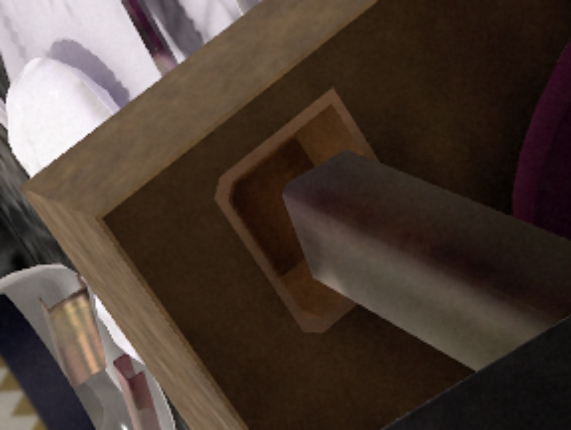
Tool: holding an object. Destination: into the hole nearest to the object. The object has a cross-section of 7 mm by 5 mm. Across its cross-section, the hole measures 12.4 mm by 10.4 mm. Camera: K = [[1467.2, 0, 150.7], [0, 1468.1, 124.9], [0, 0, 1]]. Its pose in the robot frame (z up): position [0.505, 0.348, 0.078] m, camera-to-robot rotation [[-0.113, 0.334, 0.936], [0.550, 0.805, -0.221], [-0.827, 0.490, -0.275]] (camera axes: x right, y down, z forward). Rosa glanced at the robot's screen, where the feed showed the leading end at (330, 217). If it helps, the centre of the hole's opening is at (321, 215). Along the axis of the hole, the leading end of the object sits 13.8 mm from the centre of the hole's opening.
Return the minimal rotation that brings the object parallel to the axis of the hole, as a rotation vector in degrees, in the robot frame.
[0, 0, 9]
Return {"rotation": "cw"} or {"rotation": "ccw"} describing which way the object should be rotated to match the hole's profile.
{"rotation": "ccw"}
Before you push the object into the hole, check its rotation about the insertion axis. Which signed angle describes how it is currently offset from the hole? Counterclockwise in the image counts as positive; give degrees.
-9°
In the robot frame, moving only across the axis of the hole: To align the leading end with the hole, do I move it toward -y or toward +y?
+y
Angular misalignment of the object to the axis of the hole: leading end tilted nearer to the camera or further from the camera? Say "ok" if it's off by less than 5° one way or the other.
nearer
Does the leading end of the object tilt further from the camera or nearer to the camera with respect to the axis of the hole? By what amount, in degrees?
6° nearer
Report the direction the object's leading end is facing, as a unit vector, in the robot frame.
[0.81, -0.59, 0.00]
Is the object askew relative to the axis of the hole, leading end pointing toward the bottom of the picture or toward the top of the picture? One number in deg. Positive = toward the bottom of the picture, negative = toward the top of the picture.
-6
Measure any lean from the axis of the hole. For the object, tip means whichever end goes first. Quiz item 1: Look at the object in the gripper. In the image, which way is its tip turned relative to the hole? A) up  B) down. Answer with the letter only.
A
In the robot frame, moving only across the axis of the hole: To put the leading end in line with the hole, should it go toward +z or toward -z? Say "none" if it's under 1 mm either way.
-z
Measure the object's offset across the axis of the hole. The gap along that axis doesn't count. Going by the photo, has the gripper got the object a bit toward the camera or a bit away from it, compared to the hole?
A bit toward the camera, 7 mm.
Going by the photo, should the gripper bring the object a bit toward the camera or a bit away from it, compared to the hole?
A bit away from the camera, 7 mm.
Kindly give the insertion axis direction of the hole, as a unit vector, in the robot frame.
[0.89, -0.45, 0.00]
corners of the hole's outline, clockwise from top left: (221, 191), (331, 102), (417, 238), (312, 327)
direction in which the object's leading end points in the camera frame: [-0.41, -0.20, 0.89]
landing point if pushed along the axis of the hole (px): (239, 192)
